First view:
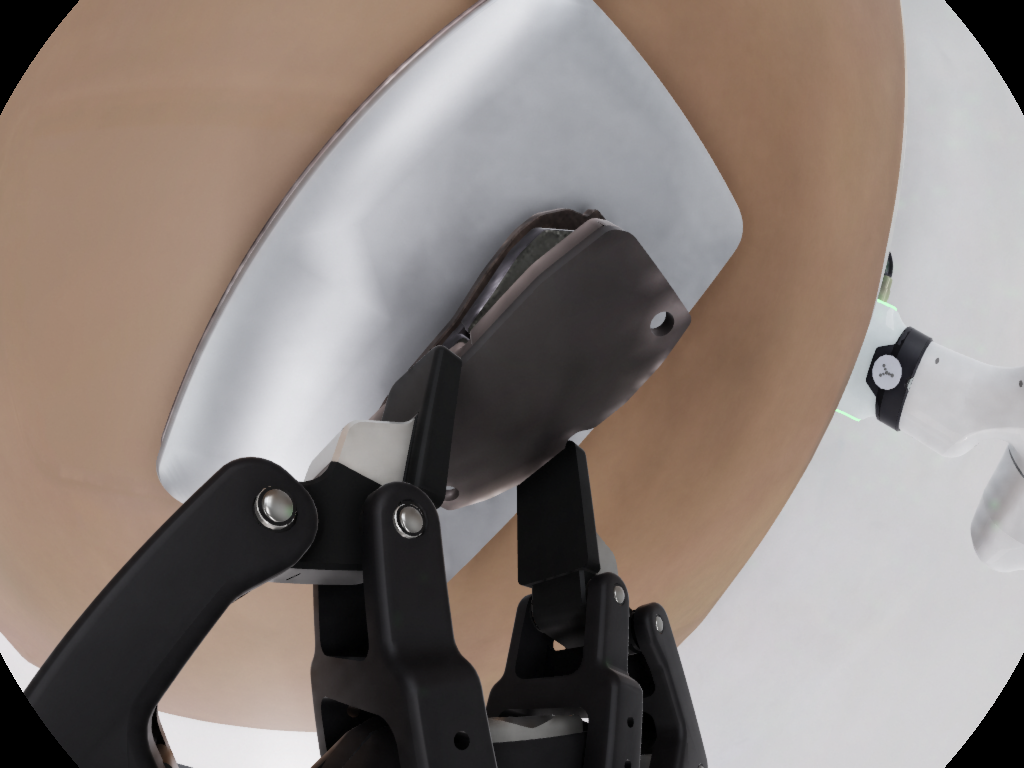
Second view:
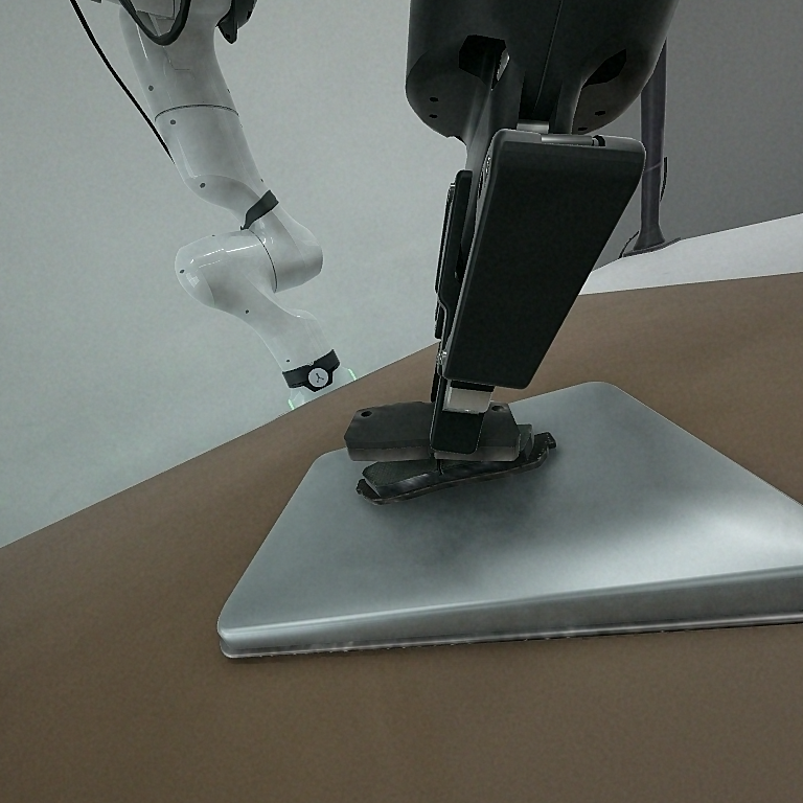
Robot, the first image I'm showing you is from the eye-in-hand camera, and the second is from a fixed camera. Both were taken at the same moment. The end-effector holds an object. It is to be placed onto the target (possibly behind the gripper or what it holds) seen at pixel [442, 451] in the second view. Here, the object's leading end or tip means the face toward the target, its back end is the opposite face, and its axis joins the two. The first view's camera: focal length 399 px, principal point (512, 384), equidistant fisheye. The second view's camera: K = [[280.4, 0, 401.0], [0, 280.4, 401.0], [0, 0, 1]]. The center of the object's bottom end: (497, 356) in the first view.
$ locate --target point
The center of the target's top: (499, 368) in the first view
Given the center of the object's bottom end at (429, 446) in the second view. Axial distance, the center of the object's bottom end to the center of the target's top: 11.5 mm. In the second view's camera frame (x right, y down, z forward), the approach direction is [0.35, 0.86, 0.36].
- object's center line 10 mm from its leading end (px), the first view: (502, 376)
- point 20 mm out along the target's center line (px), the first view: (524, 398)
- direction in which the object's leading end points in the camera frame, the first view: [-0.15, -0.55, 0.82]
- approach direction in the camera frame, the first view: [-0.34, -0.41, 0.84]
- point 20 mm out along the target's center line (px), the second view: (431, 423)
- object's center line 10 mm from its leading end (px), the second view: (428, 431)
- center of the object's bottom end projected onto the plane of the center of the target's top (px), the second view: (436, 463)
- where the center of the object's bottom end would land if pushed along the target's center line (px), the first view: (485, 342)

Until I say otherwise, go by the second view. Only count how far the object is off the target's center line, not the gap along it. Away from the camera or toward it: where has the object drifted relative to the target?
Toward it

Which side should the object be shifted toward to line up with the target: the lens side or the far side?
the far side

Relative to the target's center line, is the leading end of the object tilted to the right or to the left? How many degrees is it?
left, 13°

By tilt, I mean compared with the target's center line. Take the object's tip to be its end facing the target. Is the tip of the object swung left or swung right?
It's swung left.

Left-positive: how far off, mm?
5.5 mm

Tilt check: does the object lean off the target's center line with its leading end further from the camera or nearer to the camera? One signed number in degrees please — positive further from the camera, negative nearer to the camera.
6

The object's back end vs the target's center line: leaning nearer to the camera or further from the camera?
nearer

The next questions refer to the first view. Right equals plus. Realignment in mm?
4.1 mm

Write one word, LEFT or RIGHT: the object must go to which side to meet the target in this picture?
RIGHT
